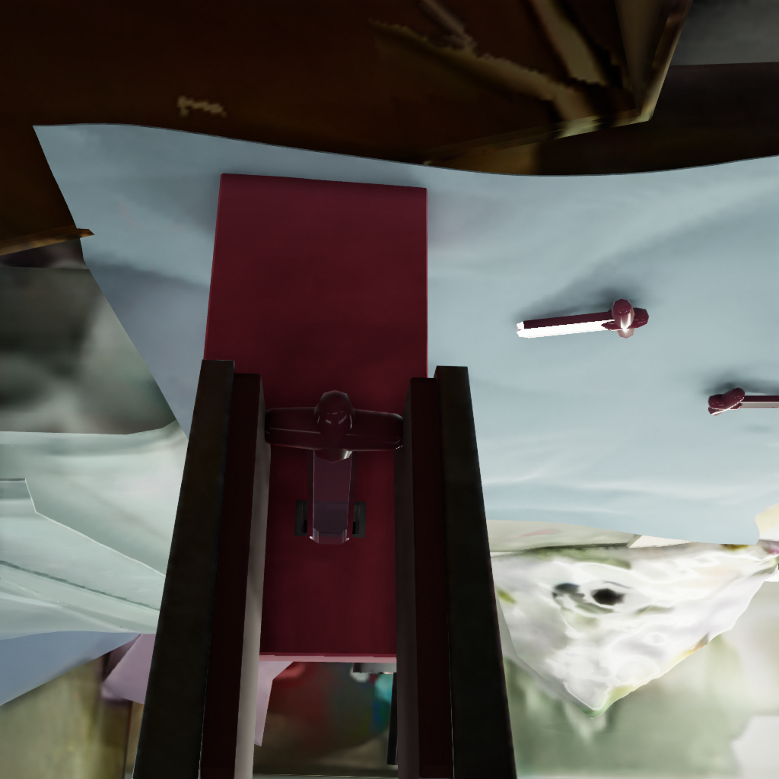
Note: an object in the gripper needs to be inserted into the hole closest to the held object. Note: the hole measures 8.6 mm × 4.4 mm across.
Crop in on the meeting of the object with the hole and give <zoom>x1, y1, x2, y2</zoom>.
<zoom>220, 390, 470, 640</zoom>
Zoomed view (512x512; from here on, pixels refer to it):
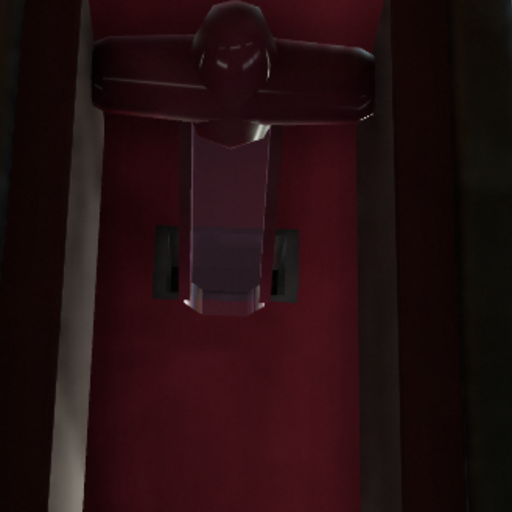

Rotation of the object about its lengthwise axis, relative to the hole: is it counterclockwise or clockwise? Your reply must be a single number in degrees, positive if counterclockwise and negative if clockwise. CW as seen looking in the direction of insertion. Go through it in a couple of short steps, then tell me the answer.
Across its leading end, its midline runs from x=185, y=301 to x=263, y=304
Matched to the hole, that would run from x=185, y=302 to x=263, y=304
So it's rolled about 1° clockwise
Answer: -1

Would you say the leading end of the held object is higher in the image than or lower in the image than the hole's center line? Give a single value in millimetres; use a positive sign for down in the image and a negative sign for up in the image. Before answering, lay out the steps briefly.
Leading end at x=224, y=303, hole at x=226, y=263
Gap along the axis ≈ 1.7 mm
Pushed straight in, it lands at x=224, y=307
Its miss has a component of 43.8 px down in the image
Scale that way ≈ 13.79 px/mm
Offset = 43.8 / 13.79 = 3.2 mm
Answer: 3.2

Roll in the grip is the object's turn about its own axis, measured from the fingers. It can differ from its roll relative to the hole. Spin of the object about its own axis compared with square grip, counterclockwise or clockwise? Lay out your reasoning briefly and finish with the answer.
Across its leading end, its midline runs from x=185, y=301 to x=263, y=304
Square in the fingers, that would run from x=185, y=302 to x=263, y=303
So it's rolled about 2° clockwise
Answer: clockwise

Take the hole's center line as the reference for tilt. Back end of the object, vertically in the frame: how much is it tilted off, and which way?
21°, up

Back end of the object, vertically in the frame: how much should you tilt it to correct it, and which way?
21°, down
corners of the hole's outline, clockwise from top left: x=168, y=232, x=285, y=235, x=284, y=295, x=165, y=292
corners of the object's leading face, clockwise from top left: x=186, y=289, x=264, y=292, x=263, y=317, x=184, y=314
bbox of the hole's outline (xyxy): [165, 232, 285, 295]
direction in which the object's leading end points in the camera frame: [-0.07, 0.66, 0.75]
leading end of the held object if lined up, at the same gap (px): x=226, y=259
